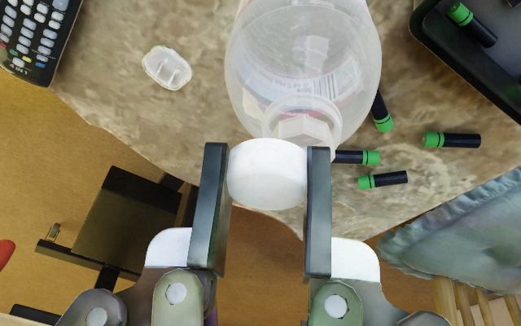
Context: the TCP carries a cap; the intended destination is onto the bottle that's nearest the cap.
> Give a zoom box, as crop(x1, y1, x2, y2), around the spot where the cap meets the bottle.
crop(170, 40, 400, 270)
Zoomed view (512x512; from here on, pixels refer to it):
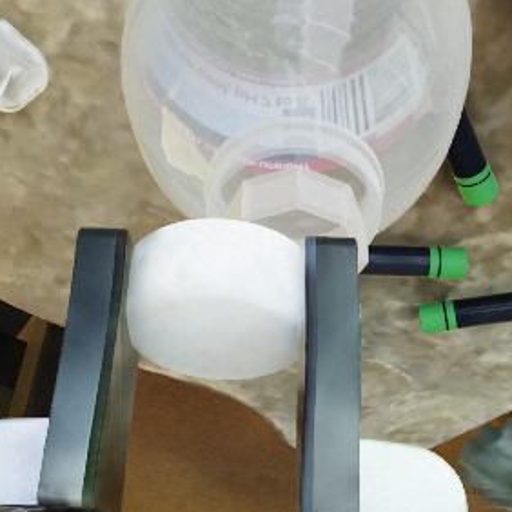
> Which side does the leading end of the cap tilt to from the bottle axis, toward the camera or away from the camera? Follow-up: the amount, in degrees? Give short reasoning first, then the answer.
Leading end at (220,274)
10 mm back along its center line: (216,335)
If it were straight, that would be at (216,327)
The difference has a component of 9.2 px away from the camera
At about 4.8 px/mm, that's 9.2 / 4.8 = 1.9 mm
Its back end leans asin(1.9 / 10) = 11° that way, so its leading end points toward the camera
Answer: toward, 11°
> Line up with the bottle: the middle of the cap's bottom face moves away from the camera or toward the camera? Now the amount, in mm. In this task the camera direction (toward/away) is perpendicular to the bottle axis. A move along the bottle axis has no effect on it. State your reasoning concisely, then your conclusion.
Leading end at (220,274), bottle at (292,257)
Gap along the axis ≈ 3.1 mm
Pushed straight on, it lands at (222,259)
Its miss has a component of 4.2 px away from the camera
Scale that way ≈ 4.93 px/mm
Offset = 4.2 / 4.93 = 0.9 mm
Answer: toward, 0.9 mm
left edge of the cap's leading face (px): (128,270)
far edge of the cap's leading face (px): (222,321)
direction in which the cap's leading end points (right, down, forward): [0.08, -0.83, 0.55]
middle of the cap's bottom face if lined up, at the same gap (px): (292,273)
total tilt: 11°
